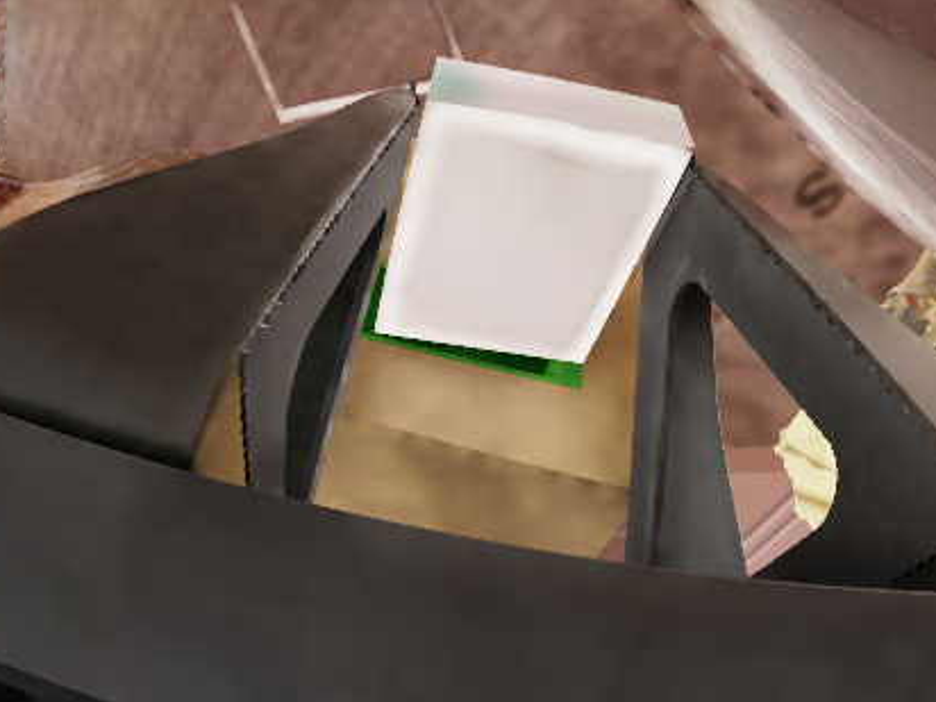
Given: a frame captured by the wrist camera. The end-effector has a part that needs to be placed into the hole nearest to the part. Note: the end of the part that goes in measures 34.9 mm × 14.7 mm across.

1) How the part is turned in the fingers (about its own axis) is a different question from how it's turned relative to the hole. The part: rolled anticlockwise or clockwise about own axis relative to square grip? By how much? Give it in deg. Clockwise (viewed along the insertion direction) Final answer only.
Anticlockwise, 1°

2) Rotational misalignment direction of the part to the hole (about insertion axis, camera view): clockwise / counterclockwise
counterclockwise

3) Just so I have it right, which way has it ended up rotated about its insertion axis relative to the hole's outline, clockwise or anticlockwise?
Anticlockwise

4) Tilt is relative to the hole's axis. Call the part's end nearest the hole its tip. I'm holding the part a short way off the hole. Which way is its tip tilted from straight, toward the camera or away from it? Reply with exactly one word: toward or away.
away

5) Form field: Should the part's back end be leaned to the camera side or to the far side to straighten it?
The back end should be leaned 3° to the far side.

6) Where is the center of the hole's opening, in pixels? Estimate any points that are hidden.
[461, 323]

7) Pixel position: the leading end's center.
[482, 322]

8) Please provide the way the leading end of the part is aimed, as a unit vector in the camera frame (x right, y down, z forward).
[-0.27, 0.68, 0.68]

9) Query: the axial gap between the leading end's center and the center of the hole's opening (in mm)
2.0 mm

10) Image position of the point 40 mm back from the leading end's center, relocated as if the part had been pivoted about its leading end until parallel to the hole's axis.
[556, 114]
